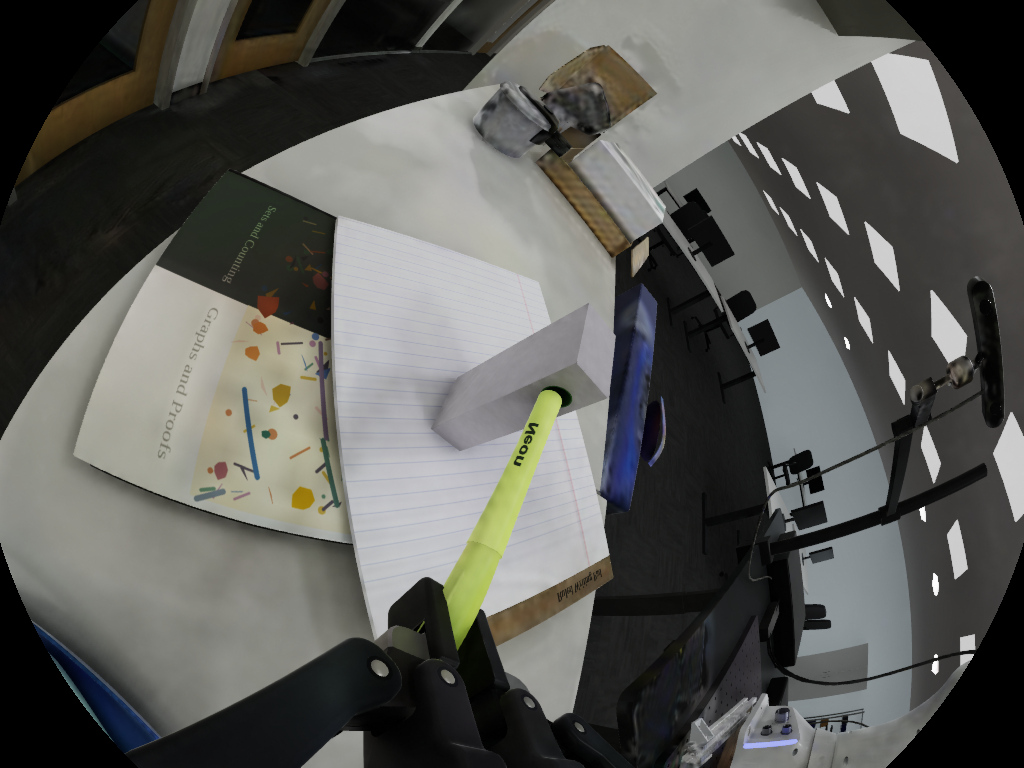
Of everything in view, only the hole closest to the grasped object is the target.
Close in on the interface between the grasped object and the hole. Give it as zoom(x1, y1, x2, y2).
zoom(490, 360, 620, 490)
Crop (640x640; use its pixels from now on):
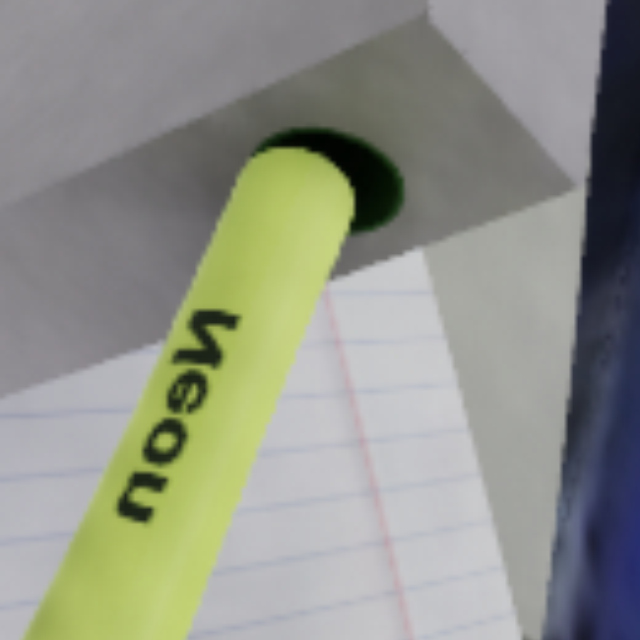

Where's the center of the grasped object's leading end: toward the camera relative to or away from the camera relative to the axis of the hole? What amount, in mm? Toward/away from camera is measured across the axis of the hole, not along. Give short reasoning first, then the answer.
Leading end at (303, 179), hole at (326, 182)
Gap along the axis ≈ 2.1 mm
Pushed straight in, it lands at (308, 163)
Its miss has a component of 14.1 px toward the camera
Scale that way ≈ 7.15 px/mm
Offset = 14.1 / 7.15 = 2.0 mm
=> Toward, 2.0 mm

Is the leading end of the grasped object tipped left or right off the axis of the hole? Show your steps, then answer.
Leading end at (303, 179)
30 mm back along its center line: (192, 431)
If it were straight, that would be at (229, 445)
The difference has a component of 39.4 px left
At about 12.23 px/mm, that's 39.4 / 12.23 = 3.2 mm
Its rear end leans asin(3.2 / 30) = 6° that way, so its leading end points right
=> Right

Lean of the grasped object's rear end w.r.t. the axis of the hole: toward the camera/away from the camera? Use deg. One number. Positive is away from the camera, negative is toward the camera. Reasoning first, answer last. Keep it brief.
Leading end at (303, 179)
30 mm back along its center line: (192, 431)
If it were straight, that would be at (229, 445)
The difference has a component of 1.7 px toward the camera
At about 6.61 px/mm, that's 1.7 / 6.61 = 0.3 mm
Its rear end leans asin(0.3 / 30) = 1° that way, so its leading end points away from the camera
=> -1

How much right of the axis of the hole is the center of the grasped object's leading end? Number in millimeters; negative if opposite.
-2.1

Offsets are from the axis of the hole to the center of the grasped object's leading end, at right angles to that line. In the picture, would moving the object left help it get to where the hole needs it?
No
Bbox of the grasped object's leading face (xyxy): [250, 137, 358, 220]
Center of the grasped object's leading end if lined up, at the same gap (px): (322, 199)
